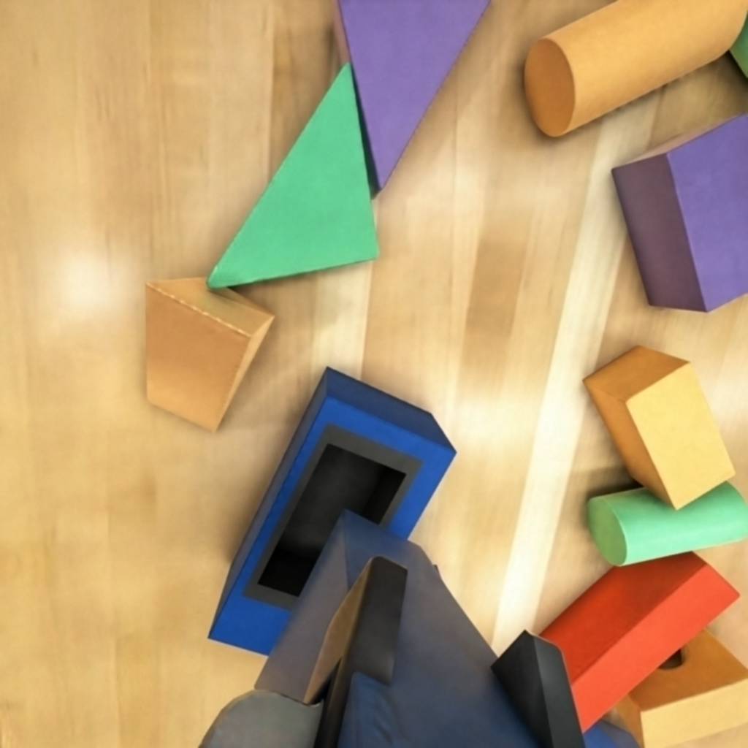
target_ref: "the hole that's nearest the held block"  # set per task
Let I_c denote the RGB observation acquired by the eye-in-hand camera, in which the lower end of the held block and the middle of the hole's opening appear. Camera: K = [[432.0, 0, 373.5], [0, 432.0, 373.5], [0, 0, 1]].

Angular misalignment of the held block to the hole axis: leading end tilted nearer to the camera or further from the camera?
Further
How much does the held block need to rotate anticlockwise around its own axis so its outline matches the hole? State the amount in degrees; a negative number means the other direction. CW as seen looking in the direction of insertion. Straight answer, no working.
+3
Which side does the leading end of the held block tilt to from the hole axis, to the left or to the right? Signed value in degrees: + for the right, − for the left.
+1
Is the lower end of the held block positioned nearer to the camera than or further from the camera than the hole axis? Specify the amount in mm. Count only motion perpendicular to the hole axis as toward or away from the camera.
19.6 mm further
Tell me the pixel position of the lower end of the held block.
[340, 613]
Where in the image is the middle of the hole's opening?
[330, 529]
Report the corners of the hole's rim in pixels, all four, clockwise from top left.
[328, 441], [407, 474], [332, 608], [256, 583]
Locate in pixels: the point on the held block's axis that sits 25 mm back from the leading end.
[340, 640]
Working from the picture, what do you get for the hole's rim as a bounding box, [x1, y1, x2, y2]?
[256, 441, 407, 608]
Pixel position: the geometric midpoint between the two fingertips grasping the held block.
[440, 629]
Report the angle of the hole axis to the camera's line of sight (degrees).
35
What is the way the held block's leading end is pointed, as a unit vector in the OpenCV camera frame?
[-0.08, 0.16, 0.98]
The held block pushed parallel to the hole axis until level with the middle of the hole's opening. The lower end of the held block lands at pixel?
[339, 566]
